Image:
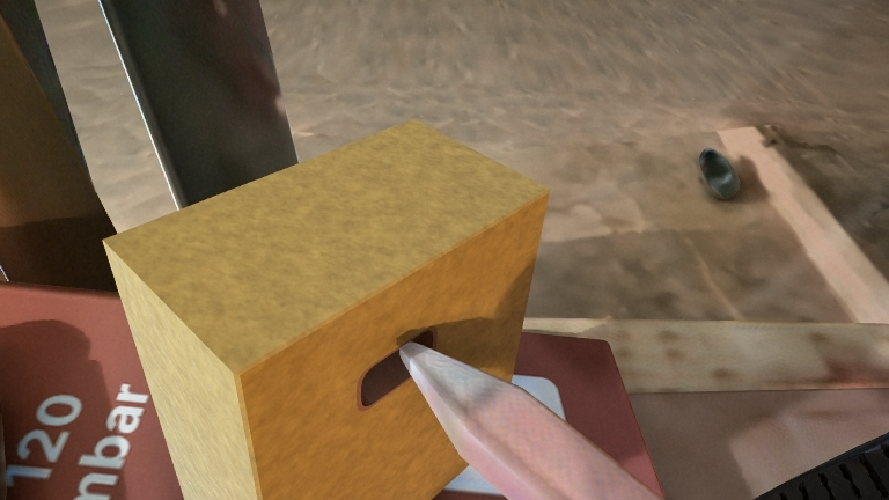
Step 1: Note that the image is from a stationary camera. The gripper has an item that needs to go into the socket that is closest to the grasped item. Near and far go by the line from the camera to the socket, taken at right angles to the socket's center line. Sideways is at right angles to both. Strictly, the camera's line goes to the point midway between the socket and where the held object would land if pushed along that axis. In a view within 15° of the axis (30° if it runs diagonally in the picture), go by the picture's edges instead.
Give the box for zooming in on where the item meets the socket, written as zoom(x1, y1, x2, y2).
zoom(250, 100, 650, 500)
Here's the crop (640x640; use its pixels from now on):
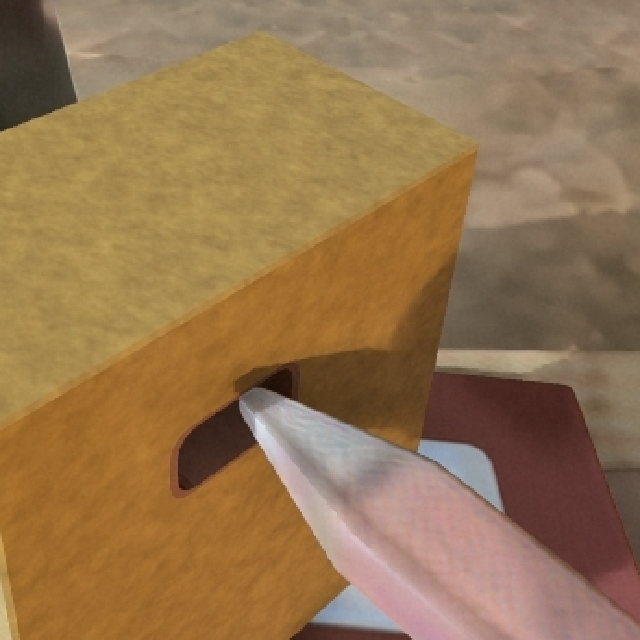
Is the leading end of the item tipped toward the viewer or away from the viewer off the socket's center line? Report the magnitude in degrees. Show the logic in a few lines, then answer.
If it were straight, the item would be seen about 61° from end-on
It's seen about 67° from end-on
Its back end leans 67 - 61 = 6° away from the viewer, so its leading end points toward the viewer
So: toward, 6 degrees
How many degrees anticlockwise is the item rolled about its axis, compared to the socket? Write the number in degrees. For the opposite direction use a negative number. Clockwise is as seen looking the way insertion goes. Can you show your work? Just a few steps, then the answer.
Across its leading end, its midline runs from [233, 402] to [258, 387]
Matched to the socket, that would run from [233, 403] to [258, 385]
So it's rolled about 6° clockwise
So: -6
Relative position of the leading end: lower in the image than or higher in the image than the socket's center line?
higher
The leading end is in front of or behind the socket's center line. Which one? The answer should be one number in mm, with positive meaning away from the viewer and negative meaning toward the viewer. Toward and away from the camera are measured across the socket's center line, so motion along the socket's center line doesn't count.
-10.0
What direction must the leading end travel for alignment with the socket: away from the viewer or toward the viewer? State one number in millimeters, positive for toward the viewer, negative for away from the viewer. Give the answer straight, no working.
-10.0
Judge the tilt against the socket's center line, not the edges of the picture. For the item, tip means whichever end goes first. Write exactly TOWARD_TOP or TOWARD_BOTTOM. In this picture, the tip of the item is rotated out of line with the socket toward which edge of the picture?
TOWARD_TOP
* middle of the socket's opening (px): [237, 428]
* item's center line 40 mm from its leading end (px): [526, 630]
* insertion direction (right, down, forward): [-0.72, -0.46, 0.52]
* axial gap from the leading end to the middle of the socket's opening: 3.5 mm
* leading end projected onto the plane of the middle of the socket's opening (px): [225, 378]
